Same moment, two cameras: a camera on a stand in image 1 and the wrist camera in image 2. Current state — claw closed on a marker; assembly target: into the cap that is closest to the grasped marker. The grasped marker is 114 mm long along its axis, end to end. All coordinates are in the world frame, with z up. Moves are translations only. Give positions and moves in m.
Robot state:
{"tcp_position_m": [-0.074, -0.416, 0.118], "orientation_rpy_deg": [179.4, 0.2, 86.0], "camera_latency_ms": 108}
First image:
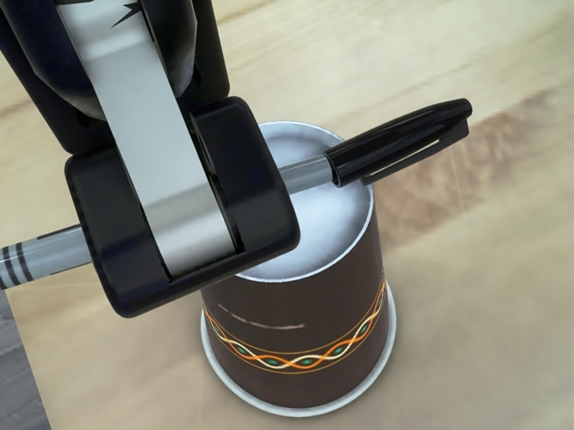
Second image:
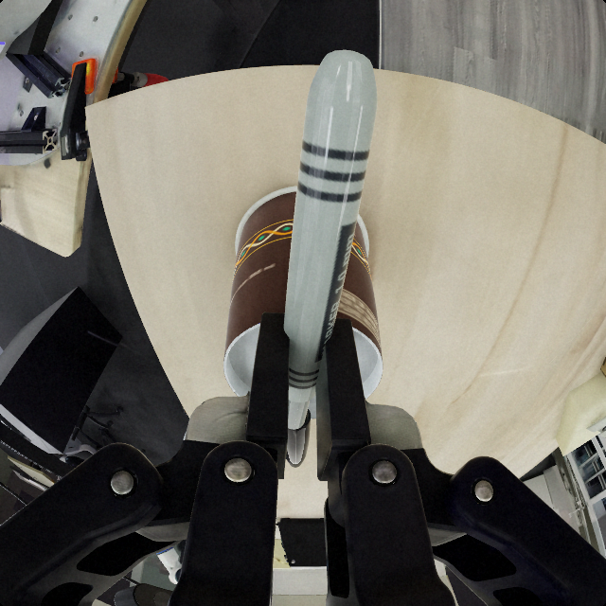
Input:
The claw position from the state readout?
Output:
[-0.074, -0.416, 0.118]
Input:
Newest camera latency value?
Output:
108 ms
